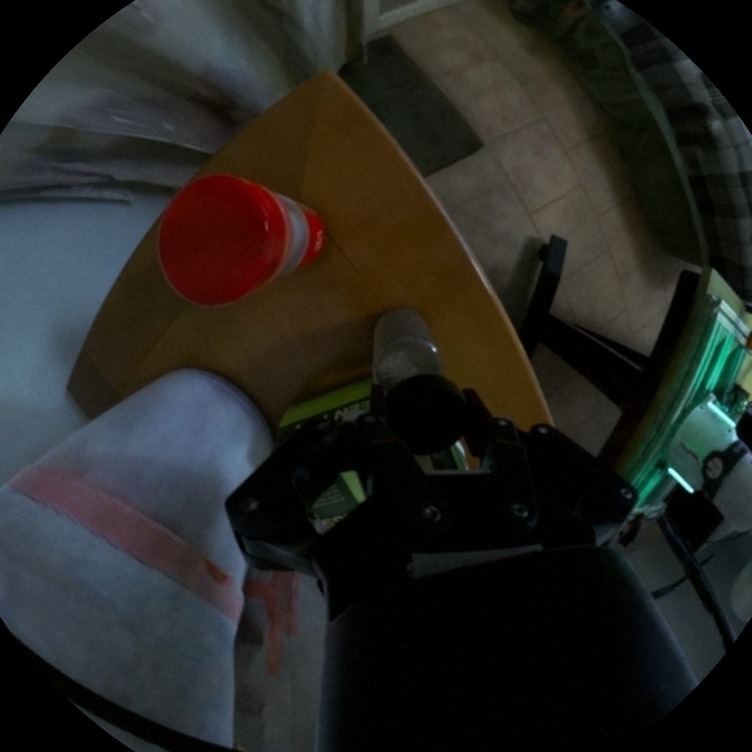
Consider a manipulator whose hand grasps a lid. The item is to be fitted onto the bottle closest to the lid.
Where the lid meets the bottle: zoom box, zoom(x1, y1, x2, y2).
zoom(320, 310, 480, 470)
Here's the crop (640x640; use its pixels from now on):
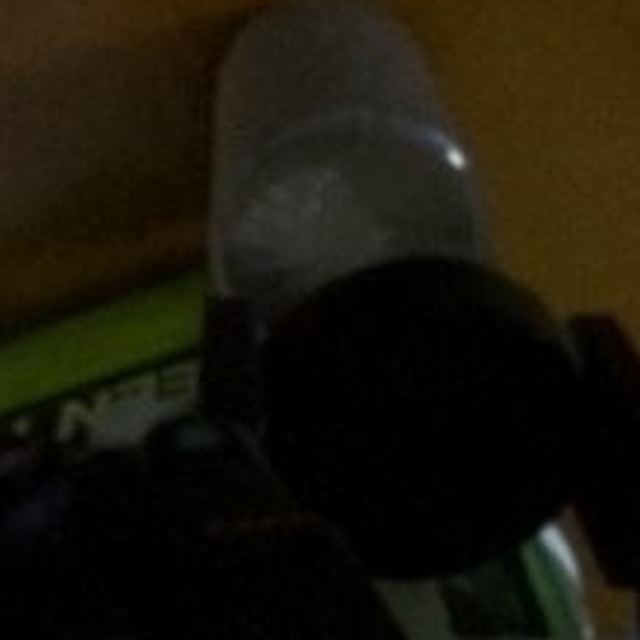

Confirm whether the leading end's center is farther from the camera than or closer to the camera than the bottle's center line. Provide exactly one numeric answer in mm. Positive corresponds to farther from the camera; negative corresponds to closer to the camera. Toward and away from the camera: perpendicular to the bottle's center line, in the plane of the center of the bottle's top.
11.6

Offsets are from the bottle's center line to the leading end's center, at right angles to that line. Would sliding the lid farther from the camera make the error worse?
Yes

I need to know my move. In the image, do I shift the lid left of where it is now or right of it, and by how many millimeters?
Left of it, 3.7 mm

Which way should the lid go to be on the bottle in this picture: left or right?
left

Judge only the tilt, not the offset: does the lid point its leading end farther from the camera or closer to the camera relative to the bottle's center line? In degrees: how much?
3° closer
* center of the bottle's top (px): (354, 252)
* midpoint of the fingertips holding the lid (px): (404, 368)
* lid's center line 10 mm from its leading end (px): (422, 447)
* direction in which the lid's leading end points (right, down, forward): [0.01, -0.49, 0.87]
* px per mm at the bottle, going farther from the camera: 6.1
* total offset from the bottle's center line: 12.2 mm
